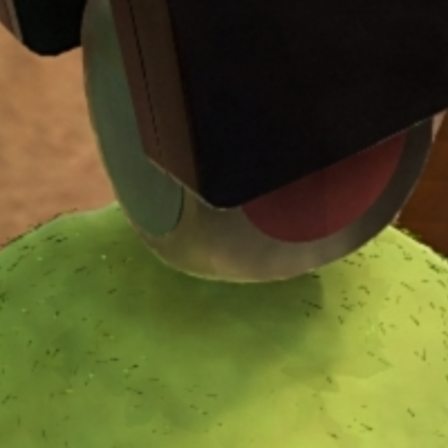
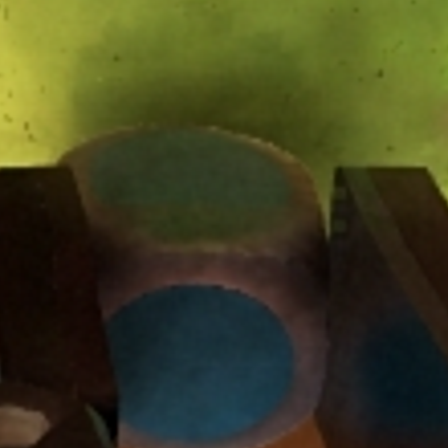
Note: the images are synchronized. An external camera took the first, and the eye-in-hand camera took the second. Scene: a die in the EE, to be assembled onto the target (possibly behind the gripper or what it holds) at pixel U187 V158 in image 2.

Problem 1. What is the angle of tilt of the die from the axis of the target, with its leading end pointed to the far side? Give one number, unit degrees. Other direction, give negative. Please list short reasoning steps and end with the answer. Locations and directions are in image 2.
Leading end at x=168, y=219
10 mm back along its center line: x=185, y=283
If it were straight, that would be at x=160, y=286
The difference has a component of 5.1 px to the near side
At about 10.82 px/mm, that's 5.1 / 10.82 = 0.5 mm
Its rear end leans asin(0.5 / 10) = 3° that way, so its leading end points to the far side
Answer: 3
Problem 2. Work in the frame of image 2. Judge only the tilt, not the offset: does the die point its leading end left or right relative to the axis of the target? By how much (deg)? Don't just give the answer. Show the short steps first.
Leading end at x=168, y=219
10 mm back along its center line: x=185, y=283
If it were straight, that would be at x=160, y=286
The difference has a component of 24.3 px right
At about 13.07 px/mm, that's 24.3 / 13.07 = 1.9 mm
Its rear end leans asin(1.9 / 10) = 11° that way, so its leading end points left
Answer: left, 11 degrees
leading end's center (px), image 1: x=258, y=207
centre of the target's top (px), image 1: x=222, y=278
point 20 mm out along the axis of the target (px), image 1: x=232, y=53
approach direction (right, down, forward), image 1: [-0.10, 0.87, 0.49]
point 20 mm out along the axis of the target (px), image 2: x=172, y=290
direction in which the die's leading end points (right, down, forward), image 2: [0.00, -0.50, 0.87]
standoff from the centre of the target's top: 6.5 mm
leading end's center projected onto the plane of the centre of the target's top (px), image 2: x=174, y=179
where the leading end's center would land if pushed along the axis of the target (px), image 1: x=254, y=277
